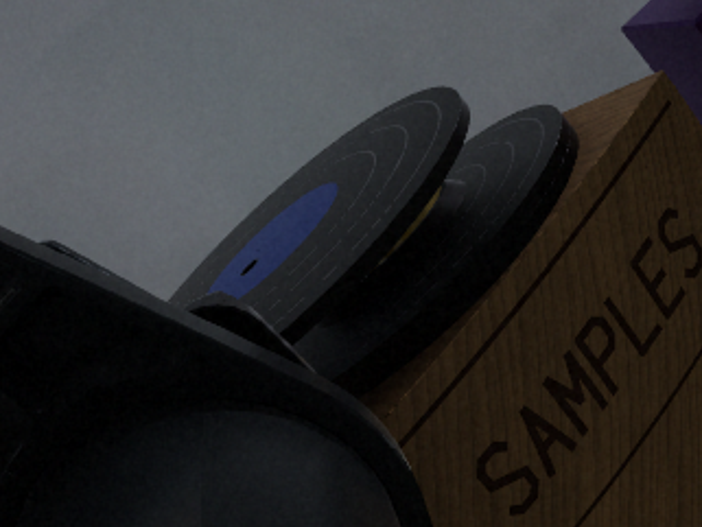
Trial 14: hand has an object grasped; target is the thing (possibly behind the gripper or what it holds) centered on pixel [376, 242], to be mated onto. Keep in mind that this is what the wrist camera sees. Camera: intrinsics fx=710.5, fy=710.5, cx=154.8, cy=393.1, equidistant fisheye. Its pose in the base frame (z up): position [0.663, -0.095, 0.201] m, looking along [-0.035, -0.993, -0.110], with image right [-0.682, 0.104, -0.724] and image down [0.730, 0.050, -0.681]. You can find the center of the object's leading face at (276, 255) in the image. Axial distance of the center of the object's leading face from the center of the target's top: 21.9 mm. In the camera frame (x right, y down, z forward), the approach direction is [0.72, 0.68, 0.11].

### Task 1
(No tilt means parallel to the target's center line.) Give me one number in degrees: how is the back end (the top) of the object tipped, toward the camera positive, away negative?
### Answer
+6.8°
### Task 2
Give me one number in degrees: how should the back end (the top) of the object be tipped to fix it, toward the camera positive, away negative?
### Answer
-6.8°
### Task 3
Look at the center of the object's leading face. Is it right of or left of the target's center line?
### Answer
left
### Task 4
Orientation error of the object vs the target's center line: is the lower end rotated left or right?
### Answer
left
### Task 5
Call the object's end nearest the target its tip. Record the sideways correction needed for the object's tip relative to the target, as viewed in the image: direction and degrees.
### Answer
Right, 1.7°
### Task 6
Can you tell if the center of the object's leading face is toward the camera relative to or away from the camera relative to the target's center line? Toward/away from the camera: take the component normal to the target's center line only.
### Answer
toward
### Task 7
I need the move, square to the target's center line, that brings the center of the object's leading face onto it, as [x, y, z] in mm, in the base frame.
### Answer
[-30.3, -5.7, 0.0]
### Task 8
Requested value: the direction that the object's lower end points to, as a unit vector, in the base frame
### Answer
[-0.01, -0.12, -0.99]
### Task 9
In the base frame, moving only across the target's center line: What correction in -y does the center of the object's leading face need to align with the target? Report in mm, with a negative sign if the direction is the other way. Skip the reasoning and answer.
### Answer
5.7
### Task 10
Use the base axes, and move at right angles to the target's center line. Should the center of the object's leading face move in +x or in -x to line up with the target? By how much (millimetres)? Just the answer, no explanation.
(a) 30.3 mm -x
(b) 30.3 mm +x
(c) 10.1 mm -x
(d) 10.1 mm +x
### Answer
a
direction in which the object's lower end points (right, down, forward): [0.72, 0.66, 0.23]
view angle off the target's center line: 79.6 degrees
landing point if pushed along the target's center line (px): (325, 305)
